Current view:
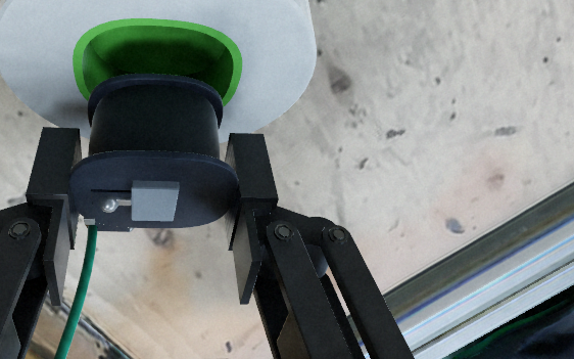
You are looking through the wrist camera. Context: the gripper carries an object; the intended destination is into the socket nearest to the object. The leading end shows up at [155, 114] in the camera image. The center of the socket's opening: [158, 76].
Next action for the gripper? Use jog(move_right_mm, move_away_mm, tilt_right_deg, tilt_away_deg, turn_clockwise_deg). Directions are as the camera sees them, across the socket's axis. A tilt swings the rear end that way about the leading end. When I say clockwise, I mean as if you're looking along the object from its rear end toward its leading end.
jog(0.3, -10.6, 0, 2, 0)
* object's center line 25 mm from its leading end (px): [153, 213]
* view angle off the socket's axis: 53°
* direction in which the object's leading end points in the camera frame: [-0.03, -0.85, 0.53]
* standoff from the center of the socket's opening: 3 mm
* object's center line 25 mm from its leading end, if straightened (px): [152, 214]
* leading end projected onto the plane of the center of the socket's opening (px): [156, 103]
